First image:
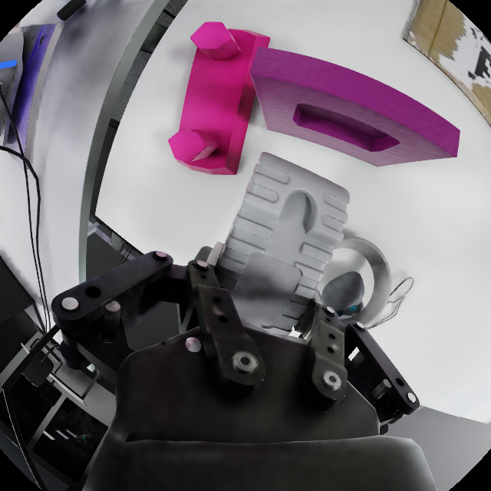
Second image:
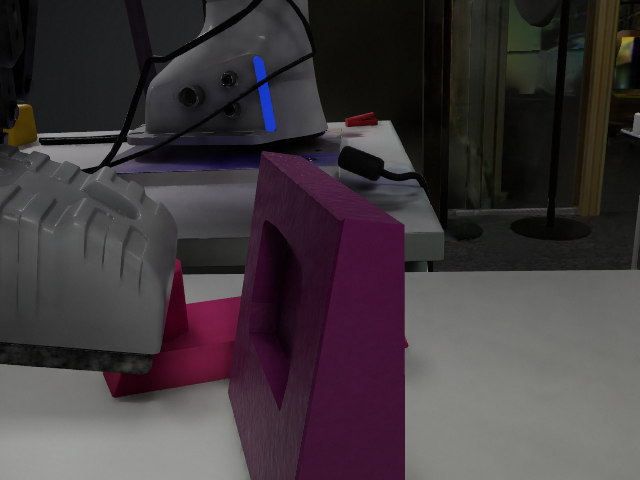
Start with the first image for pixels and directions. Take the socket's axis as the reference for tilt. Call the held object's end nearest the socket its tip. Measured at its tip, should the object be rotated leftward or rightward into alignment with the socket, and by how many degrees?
Leftward, 7°
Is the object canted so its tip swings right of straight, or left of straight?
Right
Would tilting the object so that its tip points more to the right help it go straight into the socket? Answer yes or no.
no
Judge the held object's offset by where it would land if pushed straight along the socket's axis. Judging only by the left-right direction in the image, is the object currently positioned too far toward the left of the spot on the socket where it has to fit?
Yes
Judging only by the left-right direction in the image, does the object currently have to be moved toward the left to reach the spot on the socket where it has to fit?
No
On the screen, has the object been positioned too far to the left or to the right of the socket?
It has been positioned too far to the left.
